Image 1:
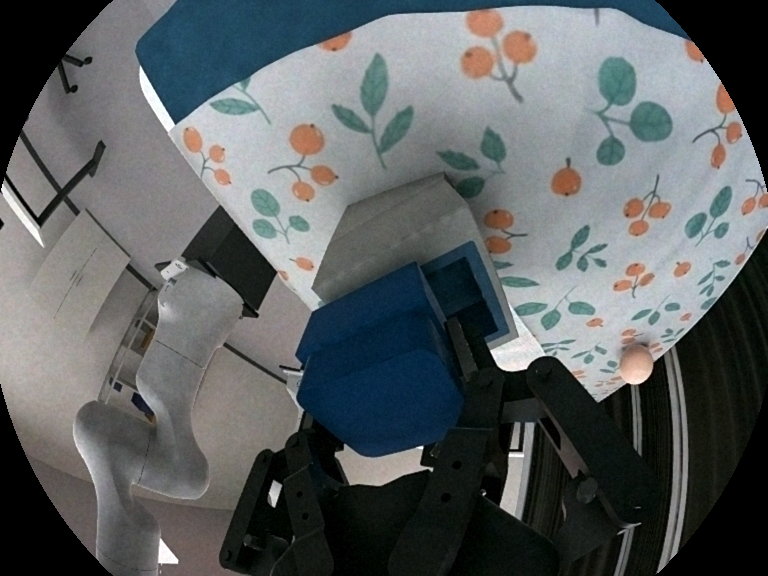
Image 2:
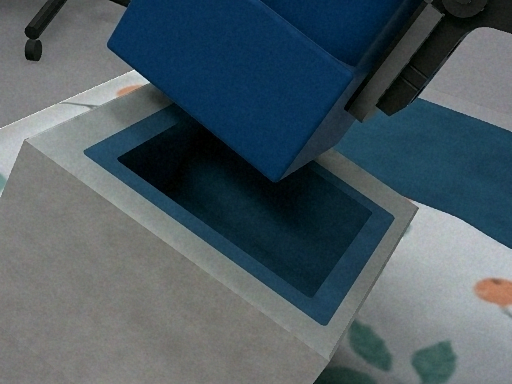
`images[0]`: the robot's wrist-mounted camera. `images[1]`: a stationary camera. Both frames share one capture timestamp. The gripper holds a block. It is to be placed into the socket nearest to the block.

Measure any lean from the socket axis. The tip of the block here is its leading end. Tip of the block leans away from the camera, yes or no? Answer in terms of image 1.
Yes
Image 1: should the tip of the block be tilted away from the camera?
no
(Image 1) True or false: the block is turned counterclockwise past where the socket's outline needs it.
False
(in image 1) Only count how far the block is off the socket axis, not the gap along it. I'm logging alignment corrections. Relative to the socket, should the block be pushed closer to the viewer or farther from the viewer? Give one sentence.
It should be pushed farther from the viewer.
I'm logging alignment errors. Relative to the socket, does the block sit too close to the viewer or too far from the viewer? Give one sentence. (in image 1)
It sits too close to the viewer.
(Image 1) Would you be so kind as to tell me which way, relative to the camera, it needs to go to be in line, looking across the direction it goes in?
Away from the camera
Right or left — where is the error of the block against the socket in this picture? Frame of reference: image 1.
Left
